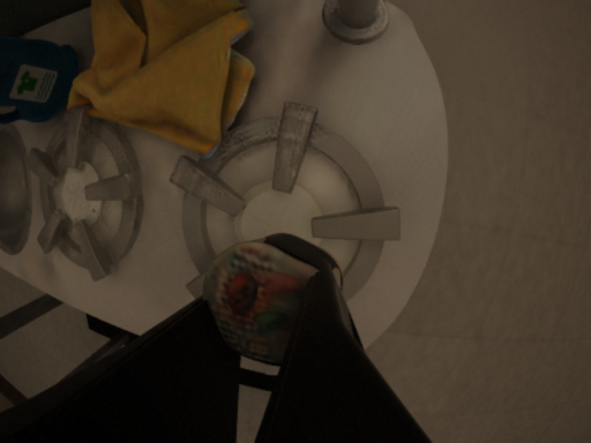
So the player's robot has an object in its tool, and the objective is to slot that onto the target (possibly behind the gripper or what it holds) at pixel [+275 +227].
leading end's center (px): (291, 284)
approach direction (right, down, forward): [0.15, -0.19, 0.97]
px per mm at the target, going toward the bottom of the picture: 1.7
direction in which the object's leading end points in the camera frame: [0.16, -0.19, 0.97]
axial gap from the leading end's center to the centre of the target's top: 84 mm
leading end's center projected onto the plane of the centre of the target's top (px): (315, 227)
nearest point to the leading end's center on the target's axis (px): (220, 281)
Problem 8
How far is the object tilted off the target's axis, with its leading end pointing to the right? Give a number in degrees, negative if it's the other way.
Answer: 1
